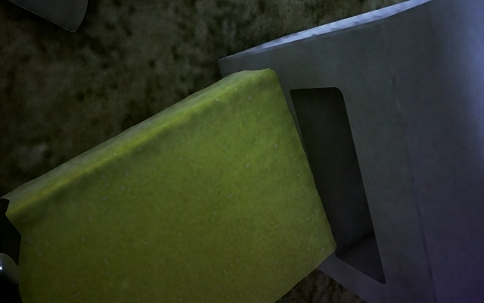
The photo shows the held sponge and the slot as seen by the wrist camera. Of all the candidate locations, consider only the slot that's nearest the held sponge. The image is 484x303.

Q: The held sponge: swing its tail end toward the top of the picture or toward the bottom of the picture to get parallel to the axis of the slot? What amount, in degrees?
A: 7 degrees up

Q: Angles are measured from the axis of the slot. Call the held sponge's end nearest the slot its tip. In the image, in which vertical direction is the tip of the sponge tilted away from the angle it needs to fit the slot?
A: Up

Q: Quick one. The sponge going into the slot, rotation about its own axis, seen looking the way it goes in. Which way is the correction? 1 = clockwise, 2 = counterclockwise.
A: 2

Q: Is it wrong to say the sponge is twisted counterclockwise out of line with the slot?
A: Yes

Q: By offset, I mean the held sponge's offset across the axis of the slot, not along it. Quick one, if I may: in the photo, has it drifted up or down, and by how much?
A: Up, 16 mm
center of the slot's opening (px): [338, 187]
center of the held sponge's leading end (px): [292, 160]
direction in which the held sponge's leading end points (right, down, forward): [0.79, -0.51, 0.34]
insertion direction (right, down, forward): [0.84, -0.40, 0.36]
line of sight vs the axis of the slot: 58 degrees
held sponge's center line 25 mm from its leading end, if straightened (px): [229, 193]
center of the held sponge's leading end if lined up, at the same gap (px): [310, 203]
